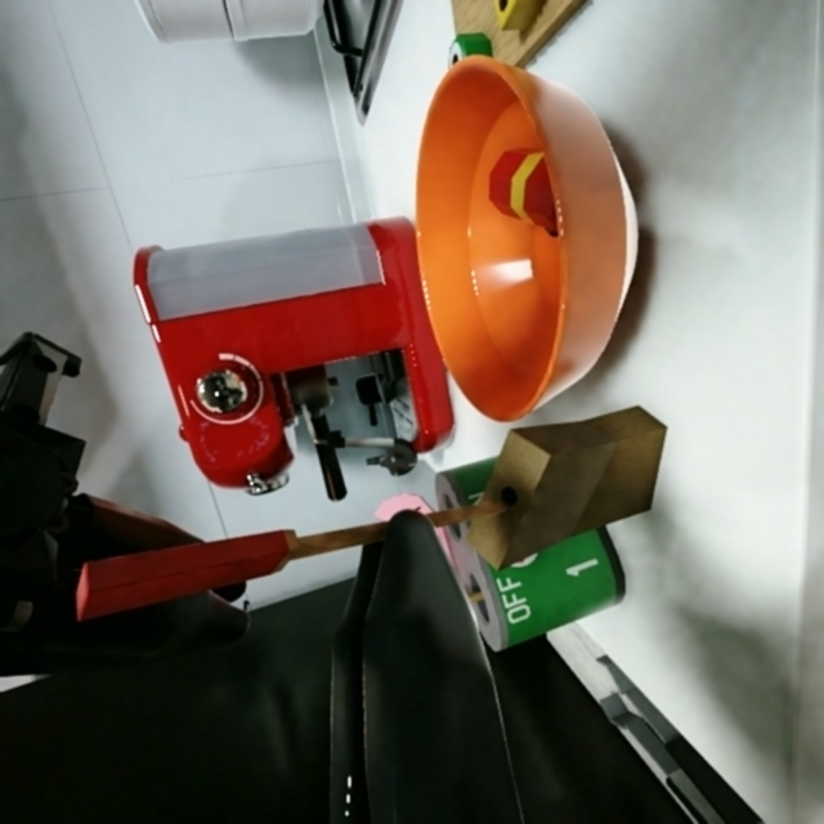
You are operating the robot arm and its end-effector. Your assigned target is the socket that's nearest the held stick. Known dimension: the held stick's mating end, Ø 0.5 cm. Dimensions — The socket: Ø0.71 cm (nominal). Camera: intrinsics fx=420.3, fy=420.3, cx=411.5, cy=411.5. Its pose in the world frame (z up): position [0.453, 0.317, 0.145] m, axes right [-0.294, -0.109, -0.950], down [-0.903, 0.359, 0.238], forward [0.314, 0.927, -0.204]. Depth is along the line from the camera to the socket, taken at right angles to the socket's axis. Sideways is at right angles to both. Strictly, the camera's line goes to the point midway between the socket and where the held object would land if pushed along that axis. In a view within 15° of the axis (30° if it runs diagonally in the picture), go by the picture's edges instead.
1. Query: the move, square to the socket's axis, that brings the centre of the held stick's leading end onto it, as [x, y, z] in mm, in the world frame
[2.8, -1.9, -1.1]

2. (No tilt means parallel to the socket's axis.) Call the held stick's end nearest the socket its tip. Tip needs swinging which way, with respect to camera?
Toward the camera.

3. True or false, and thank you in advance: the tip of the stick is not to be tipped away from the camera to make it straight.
True

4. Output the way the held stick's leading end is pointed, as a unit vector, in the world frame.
[-0.03, 0.57, -0.82]

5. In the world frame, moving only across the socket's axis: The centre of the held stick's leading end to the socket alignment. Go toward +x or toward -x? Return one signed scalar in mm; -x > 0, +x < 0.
-2.8

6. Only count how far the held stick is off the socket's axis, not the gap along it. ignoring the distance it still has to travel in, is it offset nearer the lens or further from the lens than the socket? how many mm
further from the lens, 2.0 mm

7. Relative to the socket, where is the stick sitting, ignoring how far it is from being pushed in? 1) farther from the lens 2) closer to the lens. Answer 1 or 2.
1

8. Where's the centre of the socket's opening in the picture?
[509, 496]

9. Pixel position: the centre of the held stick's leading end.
[505, 505]

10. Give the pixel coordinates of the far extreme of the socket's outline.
[501, 498]

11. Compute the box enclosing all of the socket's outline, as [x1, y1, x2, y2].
[501, 486, 517, 505]

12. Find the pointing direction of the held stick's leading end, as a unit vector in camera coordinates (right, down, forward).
[0.72, 0.04, 0.69]

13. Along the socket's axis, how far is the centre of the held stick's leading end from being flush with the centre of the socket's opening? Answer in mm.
1.5 mm

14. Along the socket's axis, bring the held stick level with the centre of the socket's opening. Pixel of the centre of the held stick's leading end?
[507, 504]
